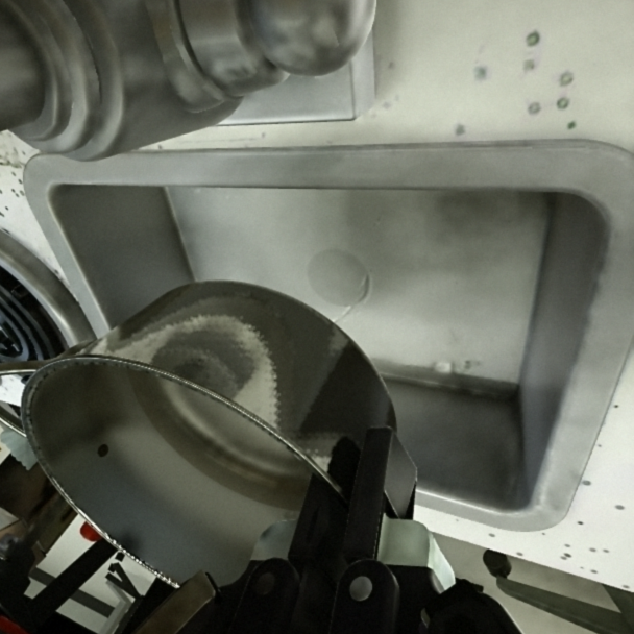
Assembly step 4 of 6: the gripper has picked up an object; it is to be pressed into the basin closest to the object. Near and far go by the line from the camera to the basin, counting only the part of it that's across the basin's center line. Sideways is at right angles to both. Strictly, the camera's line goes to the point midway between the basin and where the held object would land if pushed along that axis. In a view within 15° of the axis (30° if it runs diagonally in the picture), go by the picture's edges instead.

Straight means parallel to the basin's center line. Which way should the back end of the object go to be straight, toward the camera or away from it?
Away from the camera, by 4°.

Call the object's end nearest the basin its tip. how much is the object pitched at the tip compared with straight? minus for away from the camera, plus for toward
-4°

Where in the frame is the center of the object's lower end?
(265, 391)

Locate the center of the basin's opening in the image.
(285, 353)

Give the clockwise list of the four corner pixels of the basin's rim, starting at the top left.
(36, 182), (626, 191), (529, 521), (151, 417)

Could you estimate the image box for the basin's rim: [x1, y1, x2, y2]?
[36, 182, 626, 521]

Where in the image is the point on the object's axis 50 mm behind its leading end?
(203, 487)

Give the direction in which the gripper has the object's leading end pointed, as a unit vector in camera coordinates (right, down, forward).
[0.37, -0.55, 0.75]

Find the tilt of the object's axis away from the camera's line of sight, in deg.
51°

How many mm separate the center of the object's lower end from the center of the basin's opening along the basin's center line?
24.0 mm

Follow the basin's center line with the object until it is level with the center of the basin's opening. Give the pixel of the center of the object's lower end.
(288, 355)
